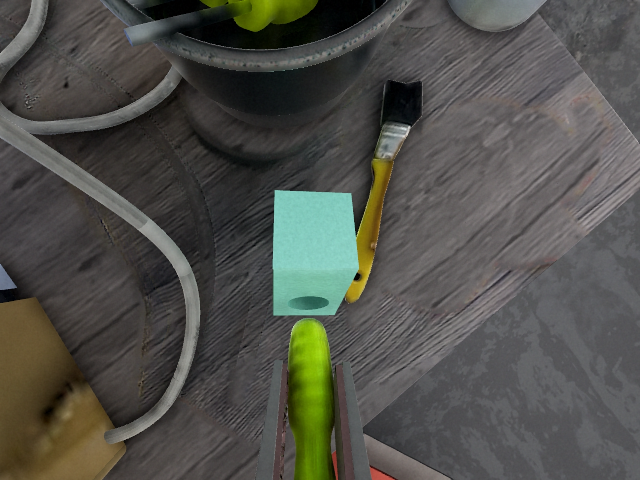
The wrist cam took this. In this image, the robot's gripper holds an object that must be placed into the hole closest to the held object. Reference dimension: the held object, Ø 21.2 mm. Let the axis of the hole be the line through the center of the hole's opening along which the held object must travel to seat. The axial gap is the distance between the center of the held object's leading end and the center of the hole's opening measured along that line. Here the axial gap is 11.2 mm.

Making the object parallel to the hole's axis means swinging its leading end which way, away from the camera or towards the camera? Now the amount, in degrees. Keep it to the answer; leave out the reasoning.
15° towards
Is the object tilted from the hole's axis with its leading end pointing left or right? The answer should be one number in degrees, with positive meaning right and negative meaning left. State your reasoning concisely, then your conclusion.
Leading end at [307, 322]
50 mm back along its center line: [312, 427]
If it were straight, that would be at [310, 432]
The difference has a component of 1.9 px right
At about 2.3 px/mm, that's 1.9 / 2.3 = 0.8 mm
Its rear end leans asin(0.8 / 50) = 1° that way, so its leading end points left
=> -1
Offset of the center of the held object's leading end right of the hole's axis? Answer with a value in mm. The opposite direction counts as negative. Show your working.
Leading end at [307, 322], hole at [308, 303]
Gap along the axis ≈ 11.2 mm
Pushed straight in, it lands at [307, 301]
Its miss has a component of 0.7 px left
Scale that way ≈ 1.85 px/mm
Offset = 0.7 / 1.85 = 0.4 mm
=> -0.4
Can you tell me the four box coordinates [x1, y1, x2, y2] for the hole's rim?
[287, 296, 329, 309]
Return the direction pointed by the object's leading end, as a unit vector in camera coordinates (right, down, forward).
[-0.06, -0.72, 0.69]
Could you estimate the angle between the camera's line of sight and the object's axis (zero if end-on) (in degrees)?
60
